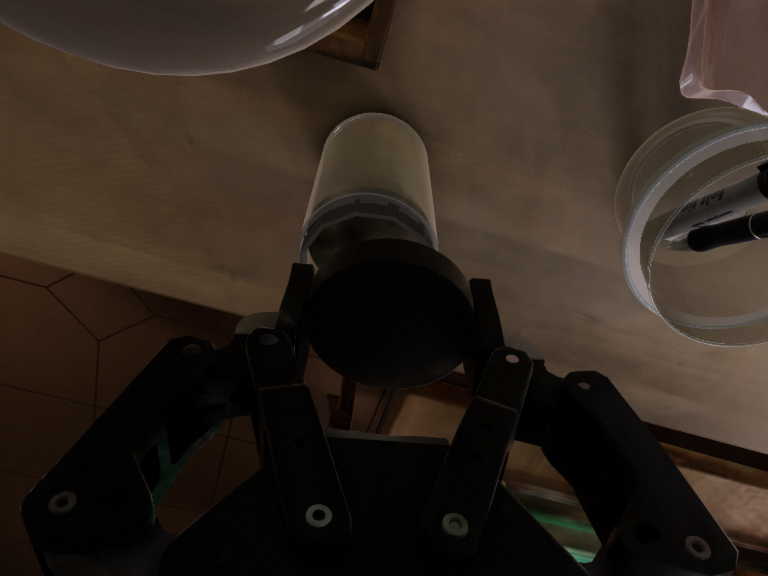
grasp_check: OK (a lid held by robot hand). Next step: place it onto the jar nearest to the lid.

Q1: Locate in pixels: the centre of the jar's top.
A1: (366, 274)
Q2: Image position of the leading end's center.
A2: (390, 305)
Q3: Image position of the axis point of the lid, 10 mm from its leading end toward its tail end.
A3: (390, 325)
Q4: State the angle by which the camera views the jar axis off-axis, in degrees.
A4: 33
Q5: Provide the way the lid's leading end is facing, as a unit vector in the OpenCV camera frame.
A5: [0.03, -0.59, 0.80]
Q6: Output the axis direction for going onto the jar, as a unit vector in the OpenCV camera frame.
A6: [0.03, -0.56, 0.83]
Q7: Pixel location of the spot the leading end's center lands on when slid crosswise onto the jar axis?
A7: (364, 293)
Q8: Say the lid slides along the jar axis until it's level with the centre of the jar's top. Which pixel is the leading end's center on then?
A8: (391, 285)
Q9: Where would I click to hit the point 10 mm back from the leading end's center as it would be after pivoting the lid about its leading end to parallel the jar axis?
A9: (390, 324)
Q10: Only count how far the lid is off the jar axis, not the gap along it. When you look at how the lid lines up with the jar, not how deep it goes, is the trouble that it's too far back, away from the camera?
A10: Yes
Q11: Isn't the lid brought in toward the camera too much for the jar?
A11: No
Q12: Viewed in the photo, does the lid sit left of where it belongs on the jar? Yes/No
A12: No
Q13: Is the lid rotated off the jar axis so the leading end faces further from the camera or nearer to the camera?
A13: nearer
